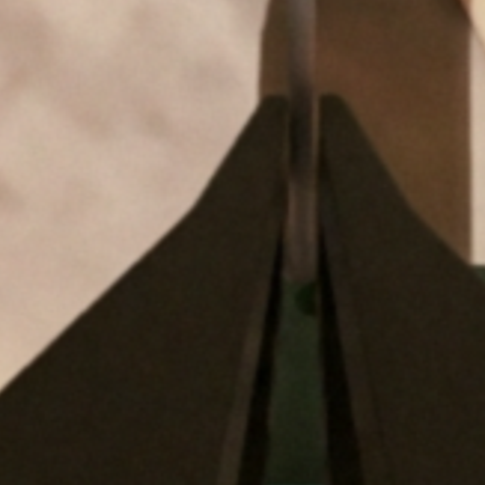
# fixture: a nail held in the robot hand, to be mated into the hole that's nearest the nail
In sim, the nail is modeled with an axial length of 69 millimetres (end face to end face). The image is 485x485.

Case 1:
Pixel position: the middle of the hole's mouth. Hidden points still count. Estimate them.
(317,300)
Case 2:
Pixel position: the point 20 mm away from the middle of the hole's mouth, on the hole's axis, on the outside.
(320,190)
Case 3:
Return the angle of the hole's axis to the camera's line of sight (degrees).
50
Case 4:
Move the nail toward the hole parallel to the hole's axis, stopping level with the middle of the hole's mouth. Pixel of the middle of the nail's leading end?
(300,326)
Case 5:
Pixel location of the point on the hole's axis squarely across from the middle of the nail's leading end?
(319,238)
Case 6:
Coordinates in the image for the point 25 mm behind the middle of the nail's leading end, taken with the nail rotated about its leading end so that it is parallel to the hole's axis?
(303,113)
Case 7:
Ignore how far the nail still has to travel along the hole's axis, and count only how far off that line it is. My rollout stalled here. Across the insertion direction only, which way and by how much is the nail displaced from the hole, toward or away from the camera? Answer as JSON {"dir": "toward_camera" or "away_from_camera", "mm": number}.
{"dir": "toward_camera", "mm": 5.7}
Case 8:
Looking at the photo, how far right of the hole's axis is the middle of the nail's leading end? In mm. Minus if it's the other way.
-2.7
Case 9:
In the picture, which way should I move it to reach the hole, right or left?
right
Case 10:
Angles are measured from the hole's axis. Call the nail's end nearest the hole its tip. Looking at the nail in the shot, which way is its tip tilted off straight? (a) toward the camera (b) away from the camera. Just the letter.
b
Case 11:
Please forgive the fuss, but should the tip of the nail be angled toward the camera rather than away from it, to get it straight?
Yes
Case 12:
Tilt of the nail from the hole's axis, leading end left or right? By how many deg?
0 degrees
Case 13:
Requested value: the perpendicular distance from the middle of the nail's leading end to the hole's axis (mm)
6.3
